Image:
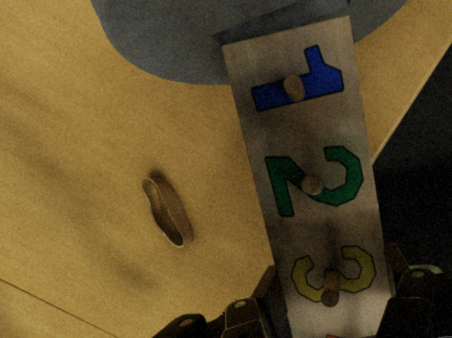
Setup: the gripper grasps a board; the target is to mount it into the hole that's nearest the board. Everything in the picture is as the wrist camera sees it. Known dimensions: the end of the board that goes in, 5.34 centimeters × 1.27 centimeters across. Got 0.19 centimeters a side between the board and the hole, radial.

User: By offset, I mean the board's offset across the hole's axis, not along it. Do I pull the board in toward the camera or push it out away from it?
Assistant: Pull it in toward the camera, 2.0 mm.

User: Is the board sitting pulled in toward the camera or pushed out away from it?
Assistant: Pushed out away from the camera, 2.0 mm.

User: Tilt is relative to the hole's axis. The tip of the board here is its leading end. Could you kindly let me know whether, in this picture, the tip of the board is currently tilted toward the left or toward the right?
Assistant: The tip is tilted toward the right.

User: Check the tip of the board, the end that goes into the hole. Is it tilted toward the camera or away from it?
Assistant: Away from it

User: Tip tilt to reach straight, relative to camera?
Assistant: 5° toward the camera.

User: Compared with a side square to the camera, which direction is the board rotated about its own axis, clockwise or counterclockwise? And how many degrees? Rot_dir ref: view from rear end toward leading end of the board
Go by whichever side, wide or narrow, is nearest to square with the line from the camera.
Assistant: 5 degrees counterclockwise

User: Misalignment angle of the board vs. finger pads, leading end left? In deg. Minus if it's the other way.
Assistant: 0
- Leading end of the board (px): (286, 37)
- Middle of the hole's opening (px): (282, 19)
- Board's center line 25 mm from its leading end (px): (299, 102)
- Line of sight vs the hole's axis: 67 degrees
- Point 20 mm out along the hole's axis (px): (298, 73)
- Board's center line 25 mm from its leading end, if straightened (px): (305, 101)
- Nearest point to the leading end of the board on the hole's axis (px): (287, 35)
